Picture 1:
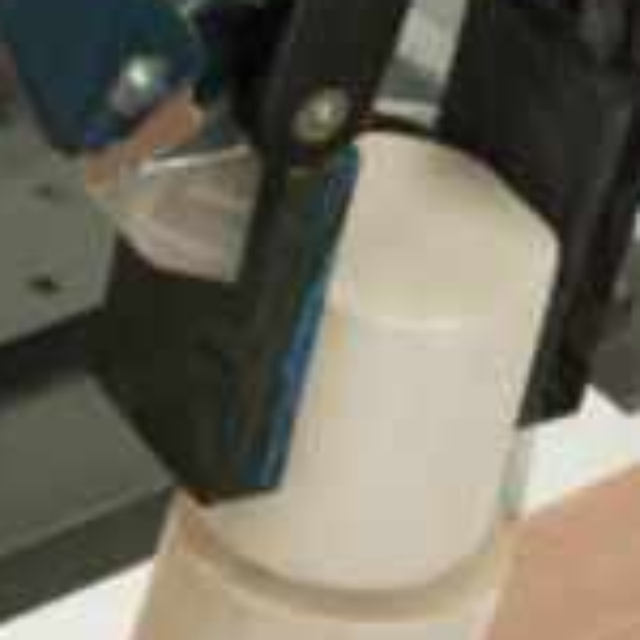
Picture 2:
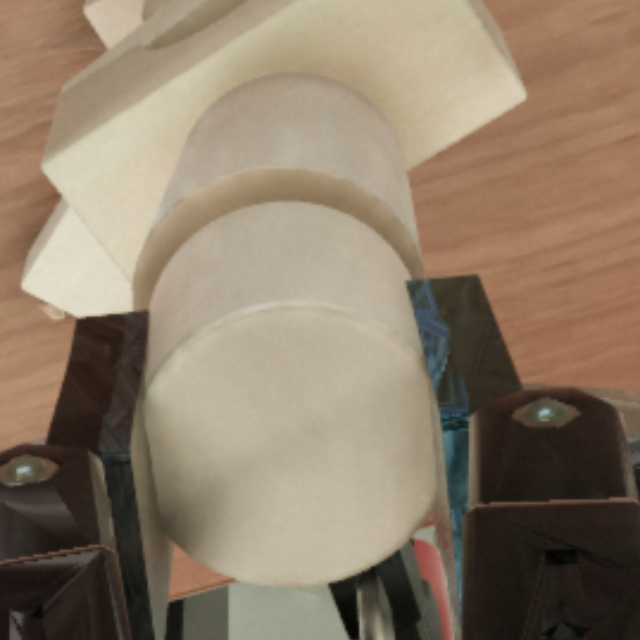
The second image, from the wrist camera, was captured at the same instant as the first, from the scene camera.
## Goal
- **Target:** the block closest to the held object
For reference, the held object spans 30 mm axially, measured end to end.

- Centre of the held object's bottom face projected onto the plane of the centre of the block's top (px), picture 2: (283, 317)
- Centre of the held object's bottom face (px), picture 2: (283, 329)
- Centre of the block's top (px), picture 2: (279, 303)
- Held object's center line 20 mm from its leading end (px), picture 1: (375, 314)
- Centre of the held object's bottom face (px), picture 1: (334, 491)
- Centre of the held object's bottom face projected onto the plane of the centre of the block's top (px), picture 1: (330, 515)
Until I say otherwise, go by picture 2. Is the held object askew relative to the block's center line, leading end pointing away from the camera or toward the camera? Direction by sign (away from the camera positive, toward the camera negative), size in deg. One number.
+6
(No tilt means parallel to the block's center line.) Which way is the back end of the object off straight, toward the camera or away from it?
Toward the camera, by 6°.
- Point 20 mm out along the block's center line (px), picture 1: (374, 335)
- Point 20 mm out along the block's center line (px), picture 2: (283, 396)
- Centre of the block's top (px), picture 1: (343, 524)
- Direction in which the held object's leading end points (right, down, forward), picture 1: [-0.15, 0.76, 0.64]
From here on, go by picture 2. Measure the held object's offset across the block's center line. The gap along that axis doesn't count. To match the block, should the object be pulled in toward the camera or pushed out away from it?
Pulled in
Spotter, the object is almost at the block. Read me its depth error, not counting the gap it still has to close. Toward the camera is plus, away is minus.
-2 mm
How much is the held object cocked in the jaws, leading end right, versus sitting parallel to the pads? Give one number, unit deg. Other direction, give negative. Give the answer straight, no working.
0
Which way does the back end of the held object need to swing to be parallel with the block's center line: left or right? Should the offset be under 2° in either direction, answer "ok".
ok
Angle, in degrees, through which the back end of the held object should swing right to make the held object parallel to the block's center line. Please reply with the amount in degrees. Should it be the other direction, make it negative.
0
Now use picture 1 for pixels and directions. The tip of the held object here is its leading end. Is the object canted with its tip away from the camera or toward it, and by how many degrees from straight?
Tip away from the camera, 5°
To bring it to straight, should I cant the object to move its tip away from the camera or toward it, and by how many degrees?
Tip toward the camera, 5°
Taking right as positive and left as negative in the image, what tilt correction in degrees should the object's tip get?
3°
